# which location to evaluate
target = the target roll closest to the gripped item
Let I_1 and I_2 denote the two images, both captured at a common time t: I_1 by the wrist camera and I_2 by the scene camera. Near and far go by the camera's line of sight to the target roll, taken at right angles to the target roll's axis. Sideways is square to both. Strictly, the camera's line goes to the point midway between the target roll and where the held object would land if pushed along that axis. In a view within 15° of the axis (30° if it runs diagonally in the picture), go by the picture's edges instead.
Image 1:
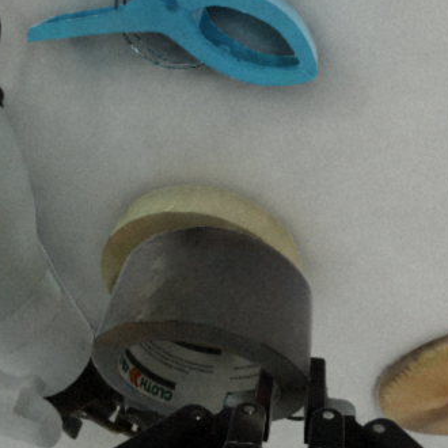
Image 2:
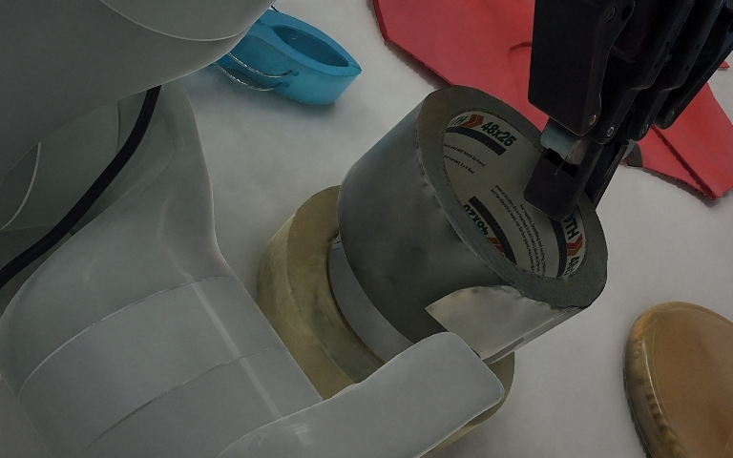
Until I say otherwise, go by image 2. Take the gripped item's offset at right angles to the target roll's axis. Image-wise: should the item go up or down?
Down
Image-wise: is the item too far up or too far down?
Too far up
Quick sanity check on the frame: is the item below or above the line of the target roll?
Above
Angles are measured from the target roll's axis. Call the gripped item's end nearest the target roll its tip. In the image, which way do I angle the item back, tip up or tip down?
Tip down
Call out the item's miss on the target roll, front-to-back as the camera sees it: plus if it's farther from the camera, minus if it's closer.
+17.2 mm
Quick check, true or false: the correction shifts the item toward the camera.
True
